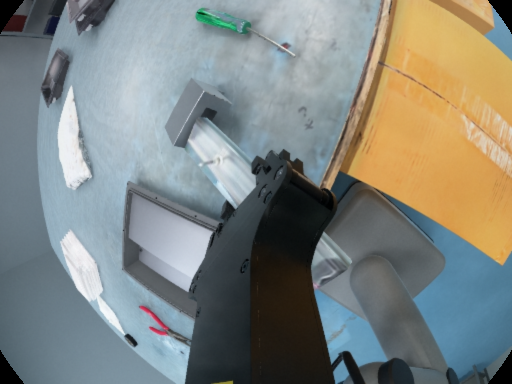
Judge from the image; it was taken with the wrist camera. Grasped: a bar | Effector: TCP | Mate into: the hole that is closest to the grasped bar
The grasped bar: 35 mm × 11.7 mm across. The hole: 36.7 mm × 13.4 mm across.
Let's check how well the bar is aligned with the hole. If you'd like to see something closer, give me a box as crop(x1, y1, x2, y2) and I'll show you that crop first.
crop(160, 80, 280, 200)
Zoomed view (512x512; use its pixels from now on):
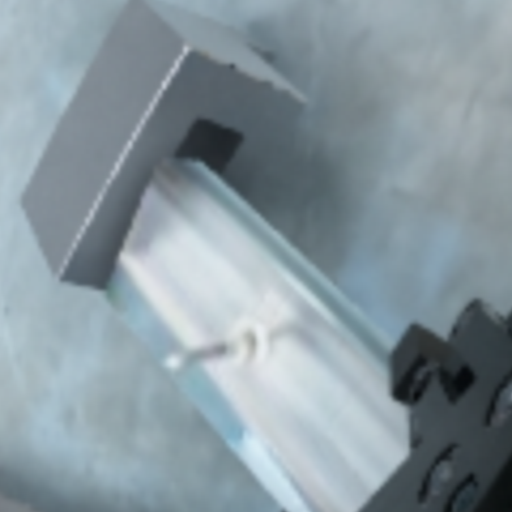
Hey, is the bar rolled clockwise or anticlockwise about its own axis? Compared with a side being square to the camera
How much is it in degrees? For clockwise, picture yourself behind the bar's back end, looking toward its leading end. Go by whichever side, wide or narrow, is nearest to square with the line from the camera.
31° anticlockwise
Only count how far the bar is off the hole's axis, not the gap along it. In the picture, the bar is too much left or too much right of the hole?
Too much left
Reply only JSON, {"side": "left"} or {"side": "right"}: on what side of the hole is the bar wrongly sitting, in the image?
{"side": "left"}
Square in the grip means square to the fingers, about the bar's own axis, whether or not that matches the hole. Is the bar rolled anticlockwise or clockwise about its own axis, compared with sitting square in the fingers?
anticlockwise
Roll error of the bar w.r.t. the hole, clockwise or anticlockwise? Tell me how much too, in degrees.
6° anticlockwise
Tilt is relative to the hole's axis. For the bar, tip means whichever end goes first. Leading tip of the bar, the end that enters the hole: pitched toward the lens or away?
Toward the lens
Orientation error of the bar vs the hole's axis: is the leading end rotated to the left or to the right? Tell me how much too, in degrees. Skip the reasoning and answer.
7° left
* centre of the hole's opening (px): x=179, y=196
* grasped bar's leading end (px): x=149, y=227
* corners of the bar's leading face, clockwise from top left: x=159, y=153, x=202, y=161, x=142, y=295, x=100, y=293
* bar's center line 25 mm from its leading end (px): x=208, y=290
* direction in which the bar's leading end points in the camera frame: [-0.64, -0.66, 0.39]
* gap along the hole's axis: 2.1 mm
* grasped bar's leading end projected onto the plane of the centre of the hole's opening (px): x=146, y=222
